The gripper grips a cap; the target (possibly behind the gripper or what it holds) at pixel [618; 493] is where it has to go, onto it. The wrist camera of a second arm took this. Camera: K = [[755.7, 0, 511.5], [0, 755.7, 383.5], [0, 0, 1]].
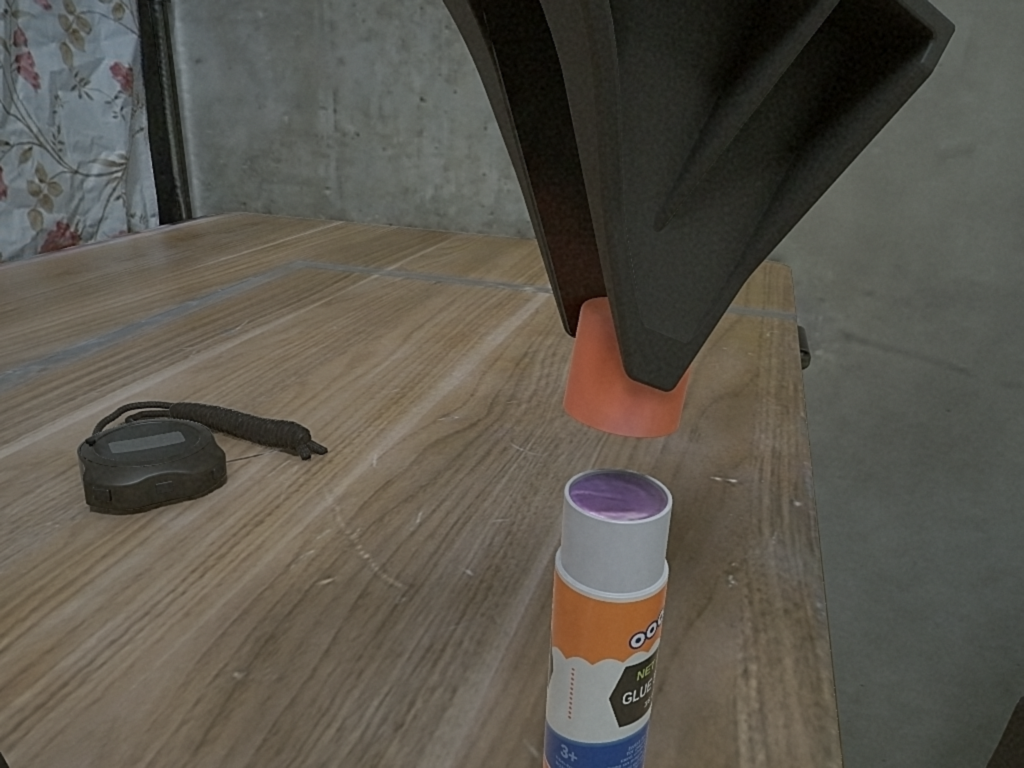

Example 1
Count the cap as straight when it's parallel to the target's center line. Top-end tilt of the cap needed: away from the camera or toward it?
The top end needs tilting 3° toward the camera.
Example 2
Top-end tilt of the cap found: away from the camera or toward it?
The top end is tilted 3° away from the camera.
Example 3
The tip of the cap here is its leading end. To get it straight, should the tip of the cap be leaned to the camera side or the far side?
Lean it 3° to the far side.
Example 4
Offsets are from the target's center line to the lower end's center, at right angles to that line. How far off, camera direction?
10 mm too far from the camera.
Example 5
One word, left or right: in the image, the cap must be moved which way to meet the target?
right
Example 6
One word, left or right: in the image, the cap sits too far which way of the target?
left
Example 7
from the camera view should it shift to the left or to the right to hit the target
to the right
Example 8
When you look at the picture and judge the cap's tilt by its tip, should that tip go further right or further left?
The tip should go further right.
